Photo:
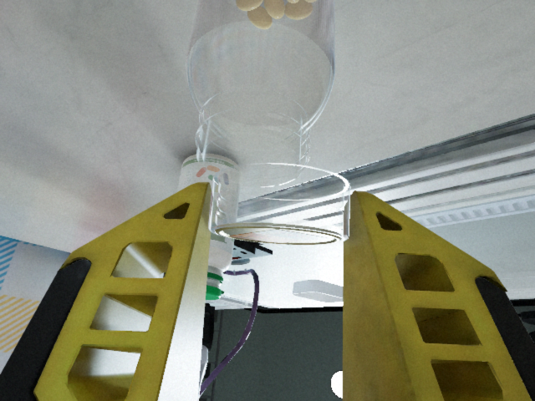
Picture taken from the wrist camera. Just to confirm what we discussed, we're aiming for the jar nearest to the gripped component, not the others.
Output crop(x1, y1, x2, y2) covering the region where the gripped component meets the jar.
crop(150, 50, 430, 330)
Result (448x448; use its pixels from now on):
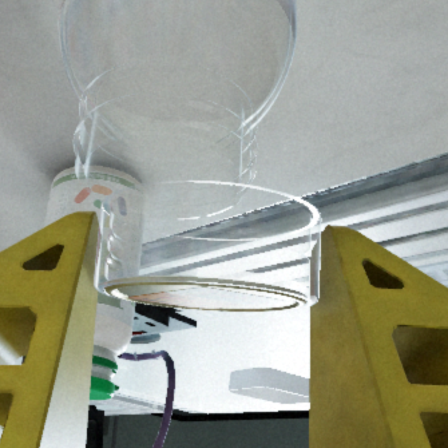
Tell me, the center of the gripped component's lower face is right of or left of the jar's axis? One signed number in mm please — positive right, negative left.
9
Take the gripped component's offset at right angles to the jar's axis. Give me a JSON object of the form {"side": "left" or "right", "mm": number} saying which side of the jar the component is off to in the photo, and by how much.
{"side": "right", "mm": 9}
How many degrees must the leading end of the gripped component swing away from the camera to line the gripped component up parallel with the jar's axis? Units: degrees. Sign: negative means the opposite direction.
11
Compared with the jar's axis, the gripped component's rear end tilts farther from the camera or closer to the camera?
Farther
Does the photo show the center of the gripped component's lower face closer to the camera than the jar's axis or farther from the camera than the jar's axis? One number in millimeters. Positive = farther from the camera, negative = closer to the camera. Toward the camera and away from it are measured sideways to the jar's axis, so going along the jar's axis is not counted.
-3
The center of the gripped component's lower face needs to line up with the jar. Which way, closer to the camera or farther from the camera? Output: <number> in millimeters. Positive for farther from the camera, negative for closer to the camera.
3
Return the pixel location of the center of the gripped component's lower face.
(210, 215)
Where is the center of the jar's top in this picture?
(162, 181)
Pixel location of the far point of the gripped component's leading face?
(204, 239)
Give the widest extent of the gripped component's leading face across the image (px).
220 px
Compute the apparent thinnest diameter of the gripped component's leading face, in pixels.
60 px
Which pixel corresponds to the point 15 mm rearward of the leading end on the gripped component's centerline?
(204, 298)
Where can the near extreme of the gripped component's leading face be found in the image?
(218, 180)
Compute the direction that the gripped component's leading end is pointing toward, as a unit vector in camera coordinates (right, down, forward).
[0.07, -0.97, 0.22]
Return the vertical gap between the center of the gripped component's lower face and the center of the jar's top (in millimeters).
8 mm
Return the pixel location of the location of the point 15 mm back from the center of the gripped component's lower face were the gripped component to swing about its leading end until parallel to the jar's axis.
(205, 295)
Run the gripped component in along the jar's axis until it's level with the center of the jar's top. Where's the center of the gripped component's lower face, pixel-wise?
(212, 177)
